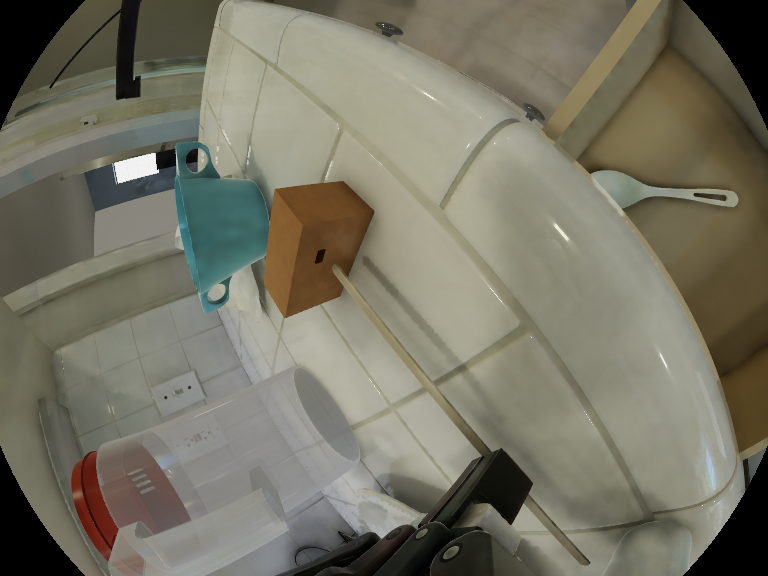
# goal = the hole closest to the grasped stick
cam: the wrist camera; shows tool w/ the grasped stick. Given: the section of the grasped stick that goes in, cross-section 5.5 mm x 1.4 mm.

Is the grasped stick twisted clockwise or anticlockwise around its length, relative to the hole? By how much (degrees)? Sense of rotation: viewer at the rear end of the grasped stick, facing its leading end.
Can't tell exactly from this view: somewhere between 18 degrees clockwise and 15 degrees anticlockwise. I'd look again from closer, or from another side.
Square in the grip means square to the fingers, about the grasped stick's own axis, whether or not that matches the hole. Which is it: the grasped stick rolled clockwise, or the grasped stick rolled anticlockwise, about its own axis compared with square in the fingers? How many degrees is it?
Unclear from this view: somewhere between 11 degrees clockwise and 22 degrees anticlockwise. I'd look again from closer, or from another side.
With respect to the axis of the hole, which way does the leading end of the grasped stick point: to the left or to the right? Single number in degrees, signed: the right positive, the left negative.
0
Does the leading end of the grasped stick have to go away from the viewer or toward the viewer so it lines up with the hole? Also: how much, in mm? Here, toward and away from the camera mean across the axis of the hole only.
toward, 8.0 mm
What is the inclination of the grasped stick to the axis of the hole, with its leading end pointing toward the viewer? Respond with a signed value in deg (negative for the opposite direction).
-1
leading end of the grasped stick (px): (333, 266)
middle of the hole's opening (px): (320, 256)
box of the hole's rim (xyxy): [314, 249, 325, 263]
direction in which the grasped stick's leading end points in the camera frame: [-0.60, -0.71, 0.36]
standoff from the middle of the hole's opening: 3.2 mm
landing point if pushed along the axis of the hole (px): (329, 261)
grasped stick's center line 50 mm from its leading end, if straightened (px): (407, 357)
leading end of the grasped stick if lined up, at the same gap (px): (324, 261)
